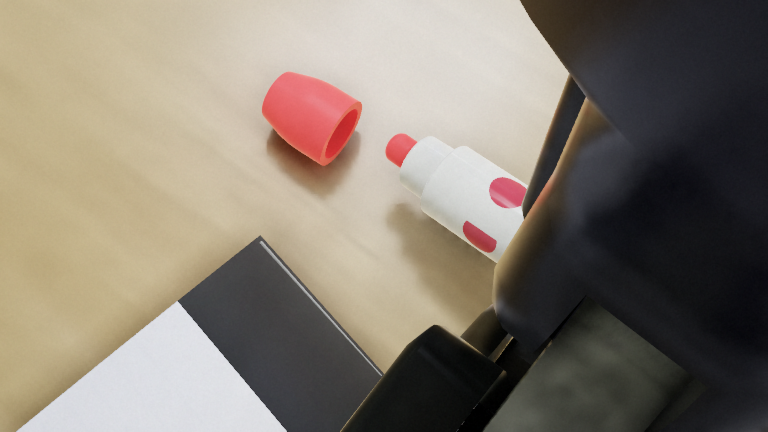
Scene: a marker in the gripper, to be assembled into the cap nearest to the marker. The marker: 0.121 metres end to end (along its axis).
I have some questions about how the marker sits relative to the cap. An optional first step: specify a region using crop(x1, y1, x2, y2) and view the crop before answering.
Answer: crop(290, 0, 590, 300)
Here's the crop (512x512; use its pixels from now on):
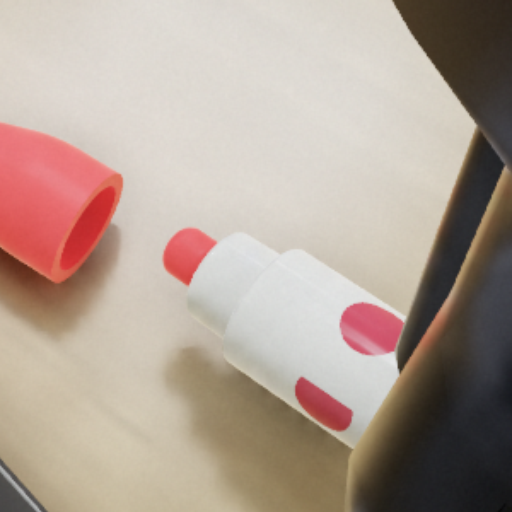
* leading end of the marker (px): (173, 244)
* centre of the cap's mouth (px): (88, 228)
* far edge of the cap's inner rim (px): (98, 234)
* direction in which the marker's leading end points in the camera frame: [-0.75, -0.54, 0.37]
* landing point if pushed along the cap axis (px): (91, 194)
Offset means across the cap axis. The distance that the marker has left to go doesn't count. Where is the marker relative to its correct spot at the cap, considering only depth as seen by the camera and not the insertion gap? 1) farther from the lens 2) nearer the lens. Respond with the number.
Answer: 2
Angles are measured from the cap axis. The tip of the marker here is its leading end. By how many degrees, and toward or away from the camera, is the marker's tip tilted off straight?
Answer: 12.5 degrees, away from the camera.
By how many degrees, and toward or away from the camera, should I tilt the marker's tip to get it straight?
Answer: 12.5 degrees, toward the camera.
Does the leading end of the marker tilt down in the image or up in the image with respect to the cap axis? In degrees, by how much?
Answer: up, 2.3 degrees
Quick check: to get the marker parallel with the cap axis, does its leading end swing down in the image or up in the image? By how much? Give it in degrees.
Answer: down, 2.3 degrees
